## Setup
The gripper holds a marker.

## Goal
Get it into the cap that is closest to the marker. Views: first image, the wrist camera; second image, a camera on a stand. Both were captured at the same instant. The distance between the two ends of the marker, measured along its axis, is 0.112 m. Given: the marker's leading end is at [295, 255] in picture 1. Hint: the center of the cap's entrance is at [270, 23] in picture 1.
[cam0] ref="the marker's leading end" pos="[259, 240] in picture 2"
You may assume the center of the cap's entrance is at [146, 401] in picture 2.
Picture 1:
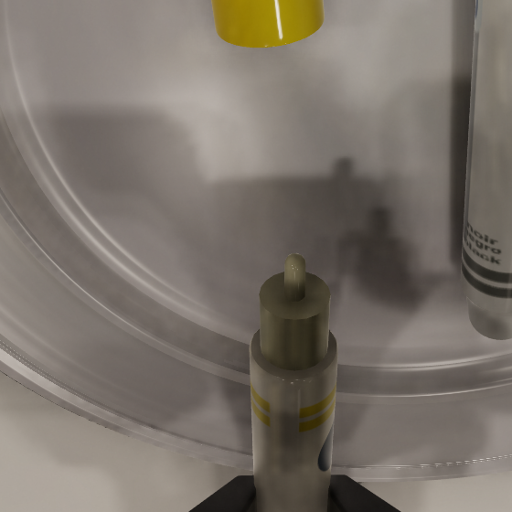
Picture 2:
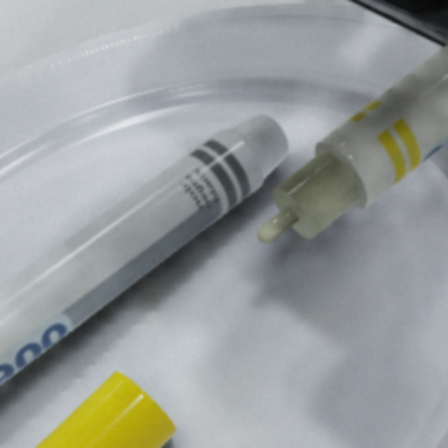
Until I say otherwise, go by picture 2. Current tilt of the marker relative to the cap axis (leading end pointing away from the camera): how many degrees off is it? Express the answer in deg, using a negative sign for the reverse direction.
3
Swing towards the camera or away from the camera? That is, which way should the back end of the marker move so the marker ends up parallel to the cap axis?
Away
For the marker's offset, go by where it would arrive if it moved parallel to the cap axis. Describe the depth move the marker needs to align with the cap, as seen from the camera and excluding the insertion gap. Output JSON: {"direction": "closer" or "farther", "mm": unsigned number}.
{"direction": "farther", "mm": 7}
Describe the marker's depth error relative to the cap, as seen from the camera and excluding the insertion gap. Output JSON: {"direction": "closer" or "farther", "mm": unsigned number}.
{"direction": "closer", "mm": 7}
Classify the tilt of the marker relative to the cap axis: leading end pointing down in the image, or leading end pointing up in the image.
Up
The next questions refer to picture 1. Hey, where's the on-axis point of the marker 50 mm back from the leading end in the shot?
[292, 461]
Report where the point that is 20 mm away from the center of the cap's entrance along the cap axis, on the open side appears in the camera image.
[285, 151]
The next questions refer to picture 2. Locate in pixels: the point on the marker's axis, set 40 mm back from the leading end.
[423, 112]
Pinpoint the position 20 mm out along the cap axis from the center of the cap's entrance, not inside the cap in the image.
[229, 321]
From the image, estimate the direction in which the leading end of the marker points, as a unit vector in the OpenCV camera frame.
[-0.73, 0.62, -0.29]
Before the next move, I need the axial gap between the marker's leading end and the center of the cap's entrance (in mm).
32 mm
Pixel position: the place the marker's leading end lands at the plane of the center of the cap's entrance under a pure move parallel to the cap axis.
[121, 369]
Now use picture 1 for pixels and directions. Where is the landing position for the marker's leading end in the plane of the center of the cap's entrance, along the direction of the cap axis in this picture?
[270, 56]
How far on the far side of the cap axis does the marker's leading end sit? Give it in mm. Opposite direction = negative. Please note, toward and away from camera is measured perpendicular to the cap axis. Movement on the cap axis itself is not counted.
-10
